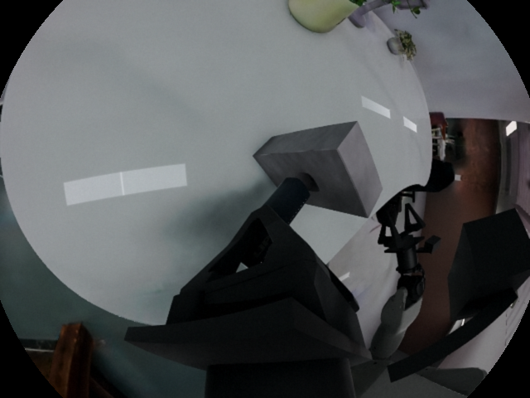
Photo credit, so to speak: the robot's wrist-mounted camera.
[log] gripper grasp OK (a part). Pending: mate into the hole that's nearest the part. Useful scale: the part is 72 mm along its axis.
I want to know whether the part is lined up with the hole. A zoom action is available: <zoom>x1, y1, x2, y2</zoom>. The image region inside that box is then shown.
<zoom>220, 150, 340, 270</zoom>
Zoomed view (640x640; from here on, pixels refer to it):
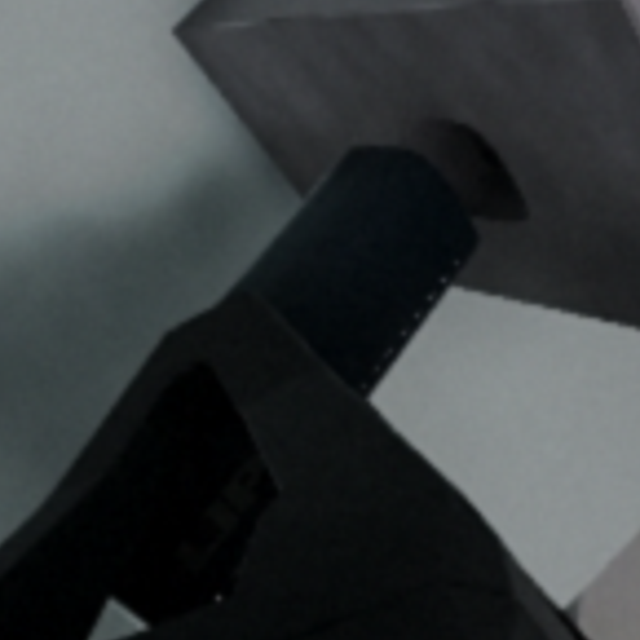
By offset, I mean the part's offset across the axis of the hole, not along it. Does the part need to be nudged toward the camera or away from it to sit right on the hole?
Away from it
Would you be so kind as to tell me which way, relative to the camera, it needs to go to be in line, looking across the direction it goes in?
Away from the camera
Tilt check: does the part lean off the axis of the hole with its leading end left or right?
Left
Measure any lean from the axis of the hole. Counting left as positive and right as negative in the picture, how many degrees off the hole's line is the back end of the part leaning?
-2°
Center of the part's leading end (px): (415, 197)
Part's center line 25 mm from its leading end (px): (319, 323)
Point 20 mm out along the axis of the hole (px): (391, 263)
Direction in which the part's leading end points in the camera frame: [0.60, -0.72, 0.35]
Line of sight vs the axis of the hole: 62 degrees
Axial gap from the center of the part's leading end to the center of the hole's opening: 11.1 mm
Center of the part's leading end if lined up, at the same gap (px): (425, 221)
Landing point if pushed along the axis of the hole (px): (456, 146)
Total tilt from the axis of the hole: 5 degrees
